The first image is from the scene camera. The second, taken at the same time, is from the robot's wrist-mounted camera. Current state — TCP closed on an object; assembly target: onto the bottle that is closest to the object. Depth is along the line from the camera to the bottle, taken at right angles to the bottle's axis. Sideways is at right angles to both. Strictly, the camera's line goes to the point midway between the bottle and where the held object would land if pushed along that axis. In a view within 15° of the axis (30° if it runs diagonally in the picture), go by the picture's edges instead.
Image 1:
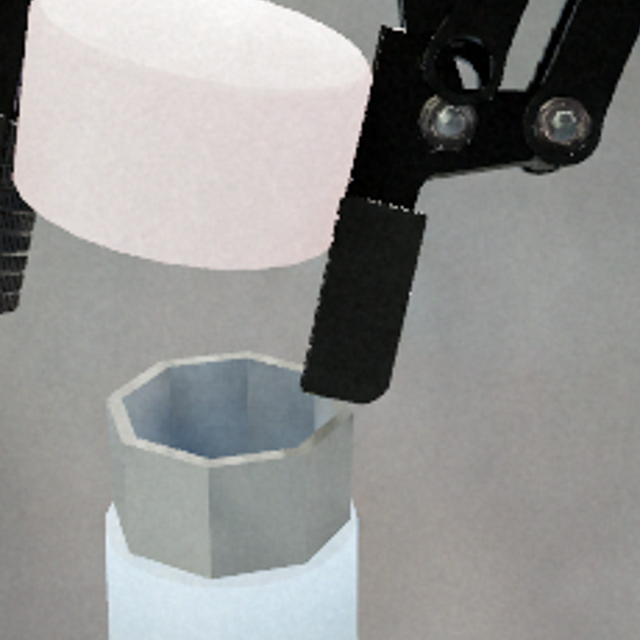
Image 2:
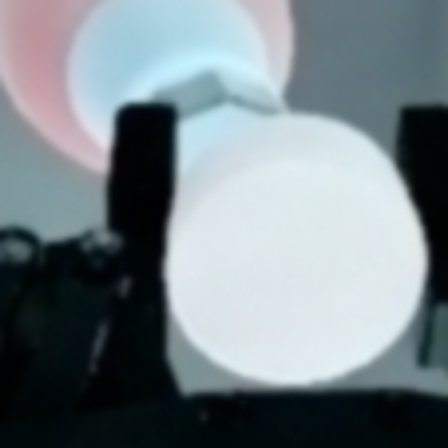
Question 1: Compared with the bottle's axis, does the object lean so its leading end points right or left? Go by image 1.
left
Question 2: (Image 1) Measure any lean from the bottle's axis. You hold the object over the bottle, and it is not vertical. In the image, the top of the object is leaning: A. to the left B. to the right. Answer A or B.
B
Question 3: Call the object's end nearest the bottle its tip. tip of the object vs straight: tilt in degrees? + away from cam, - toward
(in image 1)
+2°
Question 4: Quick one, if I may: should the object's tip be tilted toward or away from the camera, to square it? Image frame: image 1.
Toward
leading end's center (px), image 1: (181,196)
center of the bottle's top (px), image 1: (230,404)
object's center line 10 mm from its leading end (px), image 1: (197,94)
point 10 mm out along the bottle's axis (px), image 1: (228,314)
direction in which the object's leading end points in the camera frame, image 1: [-0.24, 0.85, 0.47]
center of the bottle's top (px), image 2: (225,176)
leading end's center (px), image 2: (289,225)
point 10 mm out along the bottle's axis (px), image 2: (239,200)
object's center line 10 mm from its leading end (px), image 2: (294,254)
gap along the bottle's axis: 22.2 mm
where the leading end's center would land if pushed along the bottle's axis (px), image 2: (253,169)
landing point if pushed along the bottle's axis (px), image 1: (189,406)
